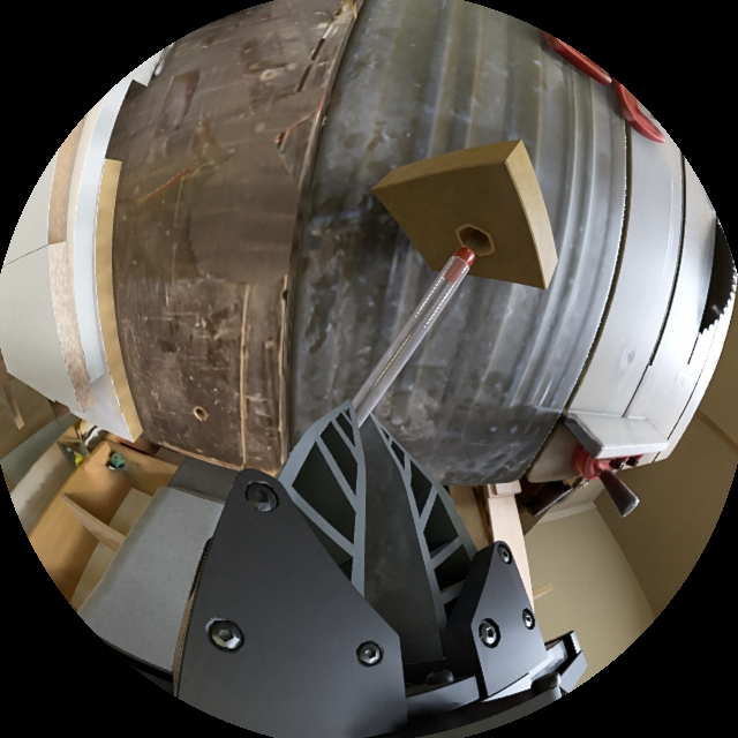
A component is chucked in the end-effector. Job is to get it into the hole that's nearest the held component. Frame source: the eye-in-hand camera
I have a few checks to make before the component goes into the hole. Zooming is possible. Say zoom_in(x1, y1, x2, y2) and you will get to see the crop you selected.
zoom_in(390, 190, 510, 310)
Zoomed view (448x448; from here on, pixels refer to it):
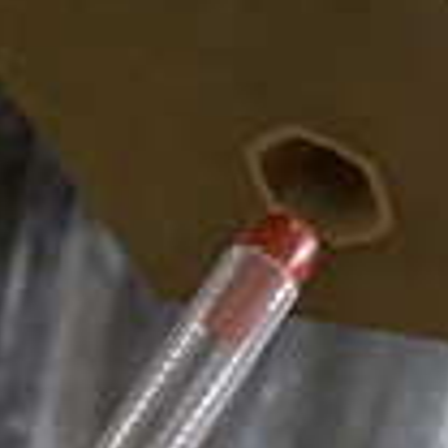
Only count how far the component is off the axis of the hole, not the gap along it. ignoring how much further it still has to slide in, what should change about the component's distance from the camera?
make it farther
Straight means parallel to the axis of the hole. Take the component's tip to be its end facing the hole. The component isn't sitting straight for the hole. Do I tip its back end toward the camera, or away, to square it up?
Toward
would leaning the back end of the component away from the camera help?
no
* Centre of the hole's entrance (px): x=318, y=187
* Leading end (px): x=293, y=225
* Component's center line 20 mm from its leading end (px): x=183, y=389
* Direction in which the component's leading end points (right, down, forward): [0.56, -0.81, -0.16]
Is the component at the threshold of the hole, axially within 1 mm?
No
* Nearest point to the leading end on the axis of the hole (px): x=286, y=237
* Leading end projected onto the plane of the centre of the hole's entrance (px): x=325, y=175
